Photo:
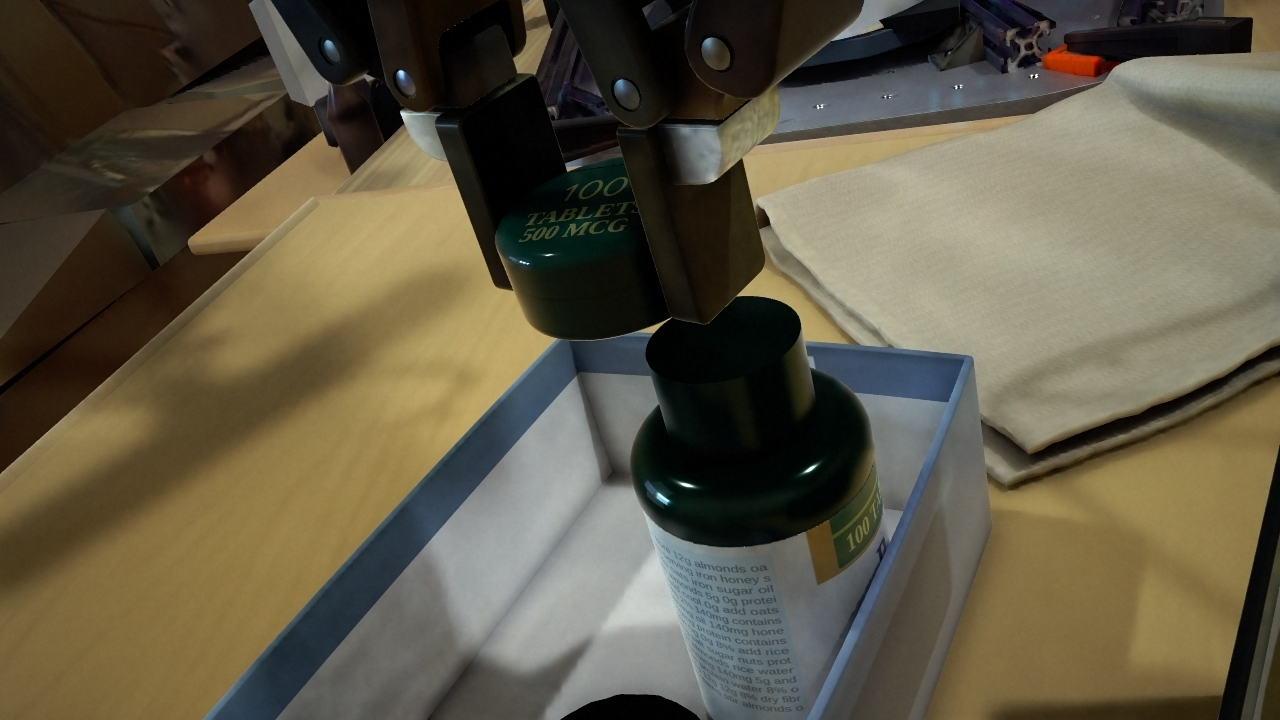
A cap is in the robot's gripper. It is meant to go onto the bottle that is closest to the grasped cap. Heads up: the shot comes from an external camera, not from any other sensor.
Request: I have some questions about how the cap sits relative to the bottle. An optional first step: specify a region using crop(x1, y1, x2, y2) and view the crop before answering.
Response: crop(450, 30, 930, 510)
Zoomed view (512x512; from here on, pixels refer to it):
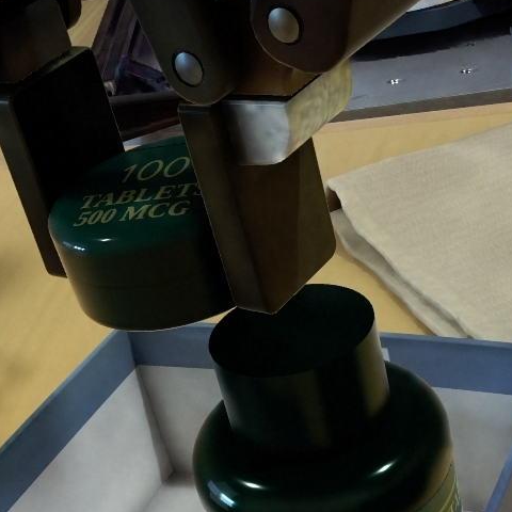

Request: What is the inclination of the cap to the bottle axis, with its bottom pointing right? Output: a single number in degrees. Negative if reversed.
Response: +1

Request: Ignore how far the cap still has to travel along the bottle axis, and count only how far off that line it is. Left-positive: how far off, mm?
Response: 15.6 mm

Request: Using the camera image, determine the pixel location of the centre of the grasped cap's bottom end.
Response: (184, 270)

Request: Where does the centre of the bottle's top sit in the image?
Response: (290, 328)

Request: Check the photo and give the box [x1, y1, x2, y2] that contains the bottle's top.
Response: [208, 283, 374, 377]

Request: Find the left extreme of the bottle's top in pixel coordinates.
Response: (207, 350)

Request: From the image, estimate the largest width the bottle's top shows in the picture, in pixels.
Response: 169 px

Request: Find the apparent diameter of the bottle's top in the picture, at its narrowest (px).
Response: 87 px

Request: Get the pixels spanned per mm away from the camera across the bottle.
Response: 2.8

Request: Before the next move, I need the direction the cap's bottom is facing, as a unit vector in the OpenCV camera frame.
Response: [0.27, 0.81, 0.52]

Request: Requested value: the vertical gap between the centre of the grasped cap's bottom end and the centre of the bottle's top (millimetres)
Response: 16.4 mm

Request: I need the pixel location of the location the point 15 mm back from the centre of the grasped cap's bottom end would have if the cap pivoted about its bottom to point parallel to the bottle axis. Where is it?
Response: (163, 194)
